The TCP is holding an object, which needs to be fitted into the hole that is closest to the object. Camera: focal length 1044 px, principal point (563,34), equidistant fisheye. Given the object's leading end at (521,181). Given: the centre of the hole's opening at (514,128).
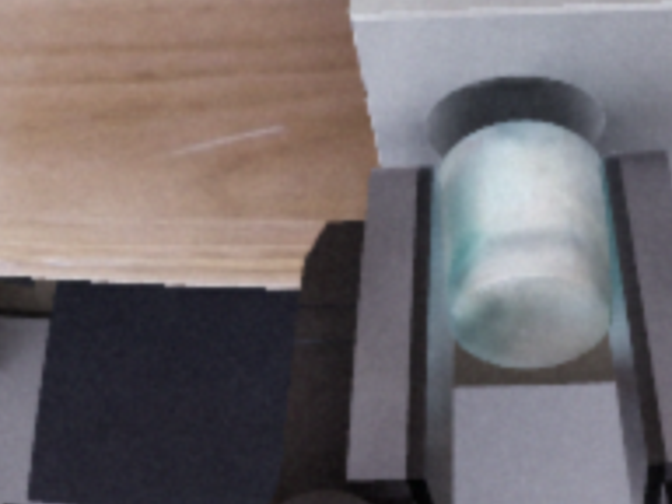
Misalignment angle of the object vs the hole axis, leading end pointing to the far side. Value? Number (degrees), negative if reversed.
14
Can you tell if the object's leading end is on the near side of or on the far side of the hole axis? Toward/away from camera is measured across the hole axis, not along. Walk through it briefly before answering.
Leading end at (521,181), hole at (514,128)
Gap along the axis ≈ 4.2 mm
Pushed straight in, it lands at (519,149)
Its miss has a component of 21.2 px to the far side
Scale that way ≈ 4.79 px/mm
Offset = 21.2 / 4.79 = 4.4 mm
Final answer: far side
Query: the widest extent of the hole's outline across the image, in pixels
180 px
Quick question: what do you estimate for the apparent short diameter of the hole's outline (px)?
98 px
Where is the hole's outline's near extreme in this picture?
(511,76)
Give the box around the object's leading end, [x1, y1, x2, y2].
[438, 120, 603, 236]
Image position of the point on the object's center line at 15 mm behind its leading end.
(528,287)
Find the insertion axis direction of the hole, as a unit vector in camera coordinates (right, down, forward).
[-0.07, -0.79, 0.61]
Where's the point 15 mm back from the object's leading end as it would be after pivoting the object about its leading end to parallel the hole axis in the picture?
(529,305)
